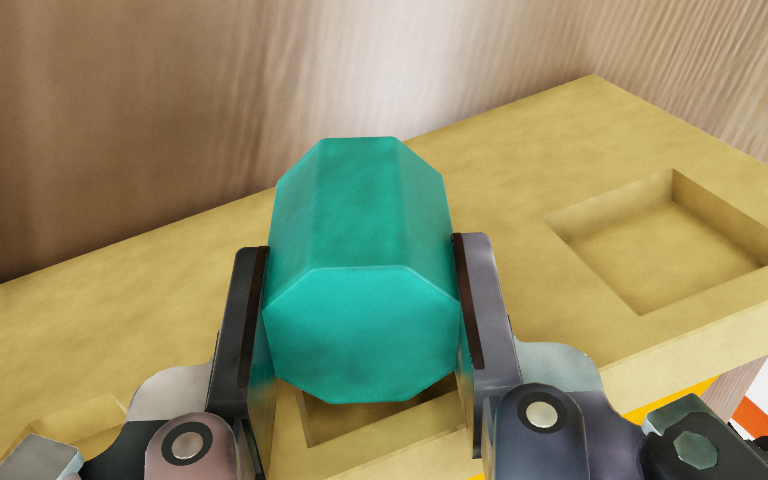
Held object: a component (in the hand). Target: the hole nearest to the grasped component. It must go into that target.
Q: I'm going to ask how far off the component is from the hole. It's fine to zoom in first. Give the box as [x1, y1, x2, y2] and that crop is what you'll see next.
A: [200, 100, 580, 480]
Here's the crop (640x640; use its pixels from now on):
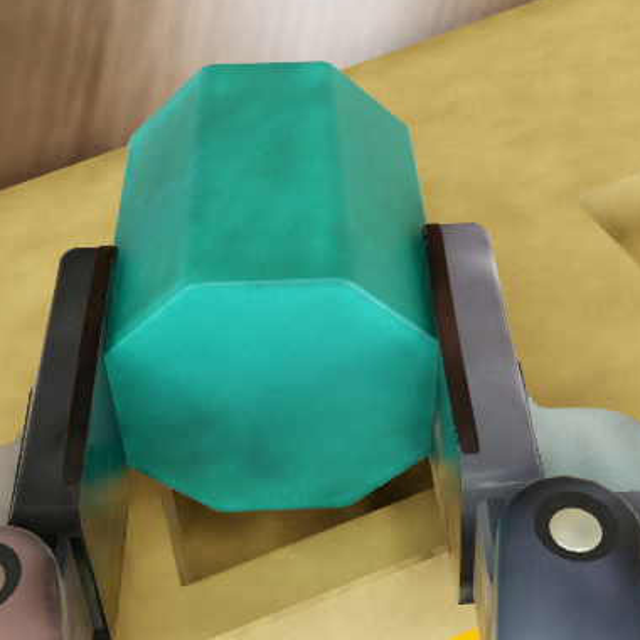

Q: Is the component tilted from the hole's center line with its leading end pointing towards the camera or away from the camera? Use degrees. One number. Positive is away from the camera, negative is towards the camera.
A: 8.4

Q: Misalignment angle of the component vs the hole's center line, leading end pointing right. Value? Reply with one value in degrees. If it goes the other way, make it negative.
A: -11.2

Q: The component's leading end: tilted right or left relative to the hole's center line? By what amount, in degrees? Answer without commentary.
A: left, 11.2°

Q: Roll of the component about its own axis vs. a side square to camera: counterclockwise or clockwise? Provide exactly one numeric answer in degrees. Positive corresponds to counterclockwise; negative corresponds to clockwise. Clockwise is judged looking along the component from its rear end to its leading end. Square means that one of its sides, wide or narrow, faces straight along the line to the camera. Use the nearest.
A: -1.0

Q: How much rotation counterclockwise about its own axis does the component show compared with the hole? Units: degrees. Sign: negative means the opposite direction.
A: -14.7

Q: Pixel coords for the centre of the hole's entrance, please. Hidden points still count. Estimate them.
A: (291, 408)

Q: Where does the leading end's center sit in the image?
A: (280, 382)

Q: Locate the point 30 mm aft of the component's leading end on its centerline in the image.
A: (272, 207)

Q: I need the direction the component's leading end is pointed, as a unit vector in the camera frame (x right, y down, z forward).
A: [0.01, 0.76, 0.65]

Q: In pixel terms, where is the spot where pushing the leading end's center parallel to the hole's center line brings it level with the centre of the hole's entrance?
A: (289, 407)
